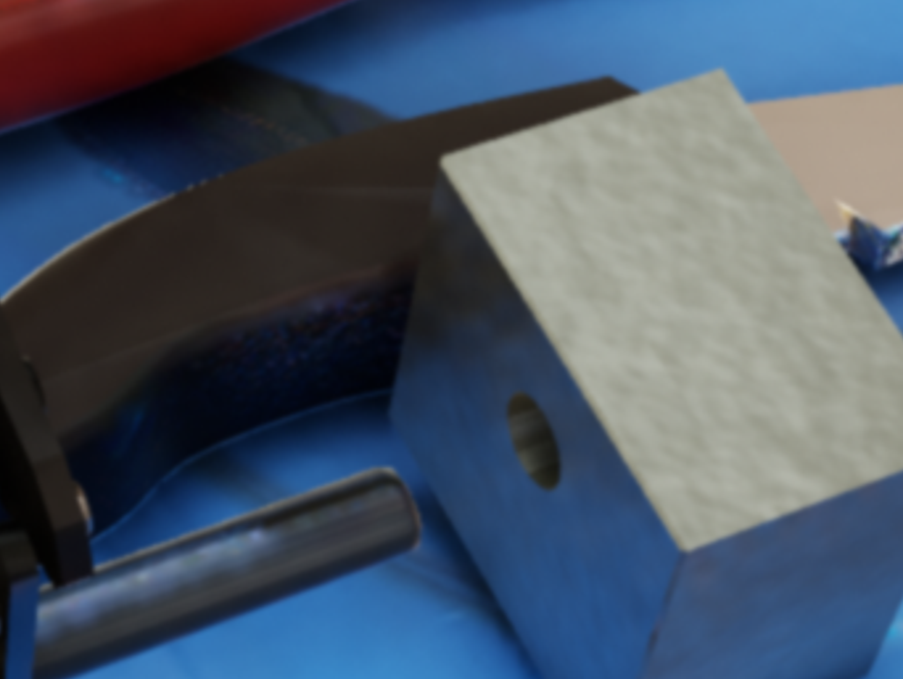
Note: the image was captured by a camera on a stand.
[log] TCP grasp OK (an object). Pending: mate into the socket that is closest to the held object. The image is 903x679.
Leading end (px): (408, 506)
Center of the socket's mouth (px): (533, 442)
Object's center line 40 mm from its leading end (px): (77, 625)
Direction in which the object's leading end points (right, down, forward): [0.90, -0.34, 0.26]
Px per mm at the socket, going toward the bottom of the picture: 8.8
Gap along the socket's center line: 14.1 mm
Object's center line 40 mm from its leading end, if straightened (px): (85, 621)
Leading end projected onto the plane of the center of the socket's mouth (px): (516, 467)
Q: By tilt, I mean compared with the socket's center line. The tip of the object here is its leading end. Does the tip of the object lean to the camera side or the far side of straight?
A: It leans to the camera side, by 7.4°.
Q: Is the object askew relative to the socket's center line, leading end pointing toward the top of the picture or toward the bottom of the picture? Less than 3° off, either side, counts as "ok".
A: ok
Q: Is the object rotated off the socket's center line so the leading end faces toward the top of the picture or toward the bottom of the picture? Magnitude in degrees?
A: Up, 0.2°
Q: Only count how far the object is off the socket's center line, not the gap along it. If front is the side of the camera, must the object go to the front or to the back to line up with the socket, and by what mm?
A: To the front, 7.5 mm.
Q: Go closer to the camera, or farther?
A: Closer.
